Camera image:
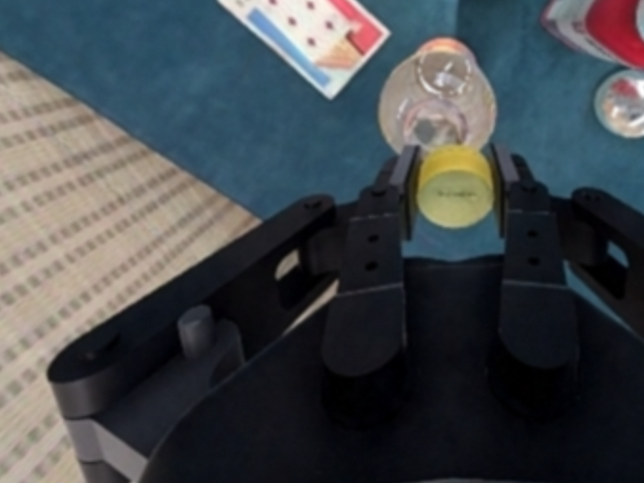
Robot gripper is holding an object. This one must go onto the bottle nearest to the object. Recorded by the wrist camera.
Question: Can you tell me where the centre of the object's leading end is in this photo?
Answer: [455, 173]

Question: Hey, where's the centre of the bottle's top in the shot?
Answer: [433, 140]

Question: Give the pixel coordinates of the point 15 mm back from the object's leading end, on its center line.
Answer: [455, 197]

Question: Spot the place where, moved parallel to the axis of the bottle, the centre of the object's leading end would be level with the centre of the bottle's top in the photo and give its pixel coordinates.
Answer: [455, 168]

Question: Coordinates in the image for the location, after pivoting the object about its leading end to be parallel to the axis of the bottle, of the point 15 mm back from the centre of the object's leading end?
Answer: [455, 189]

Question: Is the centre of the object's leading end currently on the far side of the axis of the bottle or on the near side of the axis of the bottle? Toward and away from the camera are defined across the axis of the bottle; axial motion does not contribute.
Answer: far side

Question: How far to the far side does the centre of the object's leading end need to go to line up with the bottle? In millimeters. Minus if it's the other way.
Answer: -12

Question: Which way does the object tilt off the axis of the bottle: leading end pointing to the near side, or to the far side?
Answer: near side

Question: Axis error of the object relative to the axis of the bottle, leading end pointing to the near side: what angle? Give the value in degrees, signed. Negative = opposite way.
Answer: 13.4

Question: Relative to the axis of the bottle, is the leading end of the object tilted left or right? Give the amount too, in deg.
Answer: left, 1.1°

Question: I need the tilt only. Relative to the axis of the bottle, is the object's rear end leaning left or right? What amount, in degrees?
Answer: right, 1.1°
